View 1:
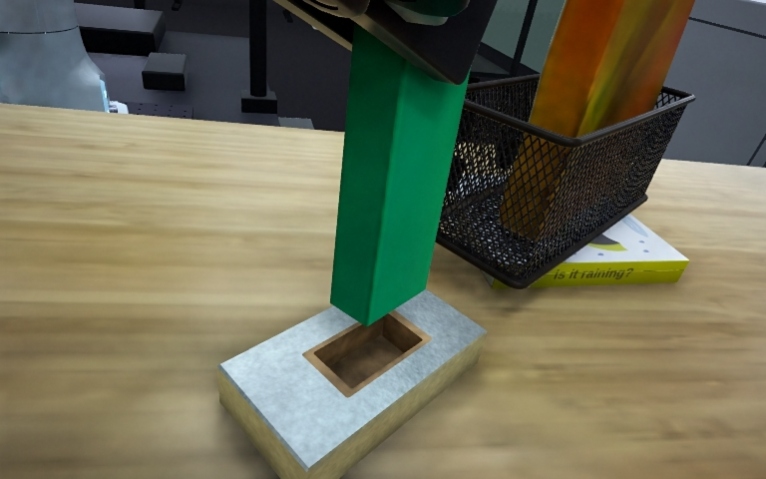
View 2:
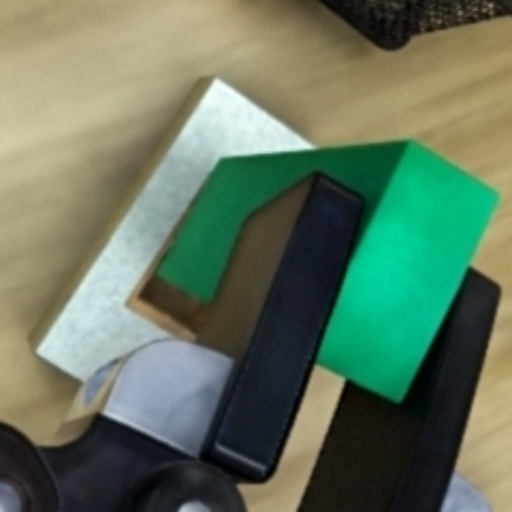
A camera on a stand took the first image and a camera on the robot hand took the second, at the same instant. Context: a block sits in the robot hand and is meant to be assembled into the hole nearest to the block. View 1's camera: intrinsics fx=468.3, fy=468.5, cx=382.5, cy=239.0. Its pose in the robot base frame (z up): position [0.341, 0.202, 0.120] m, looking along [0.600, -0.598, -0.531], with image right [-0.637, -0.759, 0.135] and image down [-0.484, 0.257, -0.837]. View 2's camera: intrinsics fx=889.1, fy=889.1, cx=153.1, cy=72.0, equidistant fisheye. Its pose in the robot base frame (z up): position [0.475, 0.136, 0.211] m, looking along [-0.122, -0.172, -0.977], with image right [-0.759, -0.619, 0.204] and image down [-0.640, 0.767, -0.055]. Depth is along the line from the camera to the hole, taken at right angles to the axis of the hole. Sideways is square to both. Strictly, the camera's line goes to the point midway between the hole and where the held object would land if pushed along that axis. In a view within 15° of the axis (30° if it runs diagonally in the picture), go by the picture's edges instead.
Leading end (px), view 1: (379, 296)
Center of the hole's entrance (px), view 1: (370, 346)
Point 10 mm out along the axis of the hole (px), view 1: (374, 321)
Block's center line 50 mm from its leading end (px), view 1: (403, 137)
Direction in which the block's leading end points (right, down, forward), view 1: [-0.13, 0.87, 0.48]
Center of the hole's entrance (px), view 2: (203, 260)
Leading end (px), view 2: (217, 231)
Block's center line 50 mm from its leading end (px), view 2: (297, 248)
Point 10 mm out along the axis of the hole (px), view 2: (215, 267)
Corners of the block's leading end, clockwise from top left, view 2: (219, 156), (277, 189), (215, 306), (155, 274)
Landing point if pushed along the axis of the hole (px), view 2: (201, 224)
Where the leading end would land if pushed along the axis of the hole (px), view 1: (374, 327)
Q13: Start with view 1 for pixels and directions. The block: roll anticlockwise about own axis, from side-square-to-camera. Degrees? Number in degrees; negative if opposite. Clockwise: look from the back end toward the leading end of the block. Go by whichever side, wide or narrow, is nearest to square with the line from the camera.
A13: -36
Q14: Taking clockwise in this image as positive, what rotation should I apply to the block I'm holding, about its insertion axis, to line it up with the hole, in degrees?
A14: +4°
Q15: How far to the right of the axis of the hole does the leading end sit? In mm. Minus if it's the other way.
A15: 0.3
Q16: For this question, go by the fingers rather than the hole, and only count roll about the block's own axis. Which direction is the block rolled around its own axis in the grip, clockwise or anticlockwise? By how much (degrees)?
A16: Anticlockwise, 1°
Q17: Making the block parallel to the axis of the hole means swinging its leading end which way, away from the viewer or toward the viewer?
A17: Away
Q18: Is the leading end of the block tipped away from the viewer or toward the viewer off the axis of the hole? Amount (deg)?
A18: Toward, 4°
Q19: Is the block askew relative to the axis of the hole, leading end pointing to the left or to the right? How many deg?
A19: Right, 1°
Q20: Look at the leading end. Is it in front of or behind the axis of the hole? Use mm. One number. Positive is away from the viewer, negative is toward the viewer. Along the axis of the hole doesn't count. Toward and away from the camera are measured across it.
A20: 8.4
